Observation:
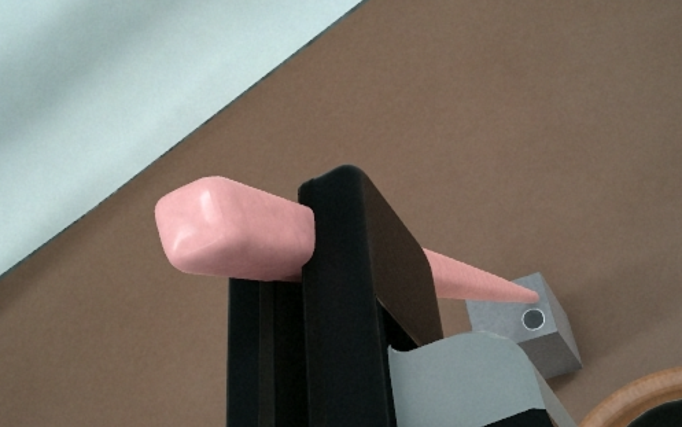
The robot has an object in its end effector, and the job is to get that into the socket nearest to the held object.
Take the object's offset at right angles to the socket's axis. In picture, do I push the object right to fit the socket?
No

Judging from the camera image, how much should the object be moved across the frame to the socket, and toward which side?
2 mm toward the left

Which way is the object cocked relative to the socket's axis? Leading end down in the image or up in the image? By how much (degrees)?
Up, 16°

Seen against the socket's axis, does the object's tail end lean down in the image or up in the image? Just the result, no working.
Down

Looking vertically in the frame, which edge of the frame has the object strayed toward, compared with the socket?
The top edge

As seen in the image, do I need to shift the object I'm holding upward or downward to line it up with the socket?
downward

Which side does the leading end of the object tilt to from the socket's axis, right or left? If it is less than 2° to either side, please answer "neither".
Left

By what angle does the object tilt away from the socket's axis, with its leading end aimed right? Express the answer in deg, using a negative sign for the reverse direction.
-3

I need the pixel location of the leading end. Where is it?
(534, 297)

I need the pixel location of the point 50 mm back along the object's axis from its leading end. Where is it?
(513, 292)

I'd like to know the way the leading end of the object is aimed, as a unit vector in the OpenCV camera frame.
[0.33, 0.10, 0.94]

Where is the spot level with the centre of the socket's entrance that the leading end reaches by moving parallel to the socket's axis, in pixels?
(535, 300)
